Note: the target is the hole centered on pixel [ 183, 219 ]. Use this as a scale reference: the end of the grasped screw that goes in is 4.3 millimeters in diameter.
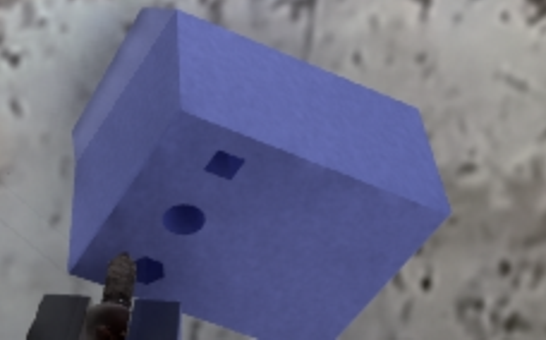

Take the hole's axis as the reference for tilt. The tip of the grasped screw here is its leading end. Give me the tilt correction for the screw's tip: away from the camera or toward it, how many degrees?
Toward the camera, 6.9°
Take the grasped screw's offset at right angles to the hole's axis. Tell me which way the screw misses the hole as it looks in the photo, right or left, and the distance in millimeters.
Left, 8.9 millimeters
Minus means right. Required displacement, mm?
-8.9 mm
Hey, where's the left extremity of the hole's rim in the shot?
(161, 219)
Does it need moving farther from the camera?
No.
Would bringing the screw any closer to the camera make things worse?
No
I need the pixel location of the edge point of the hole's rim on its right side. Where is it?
(205, 219)
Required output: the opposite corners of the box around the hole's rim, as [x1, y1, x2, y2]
[162, 204, 205, 234]
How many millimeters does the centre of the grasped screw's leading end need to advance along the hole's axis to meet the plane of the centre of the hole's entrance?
3.1 mm
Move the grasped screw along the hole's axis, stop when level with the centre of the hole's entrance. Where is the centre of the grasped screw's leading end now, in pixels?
(124, 237)
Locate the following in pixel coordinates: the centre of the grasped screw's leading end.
(124, 253)
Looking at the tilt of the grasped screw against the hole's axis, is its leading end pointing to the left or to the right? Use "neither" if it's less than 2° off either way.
Right
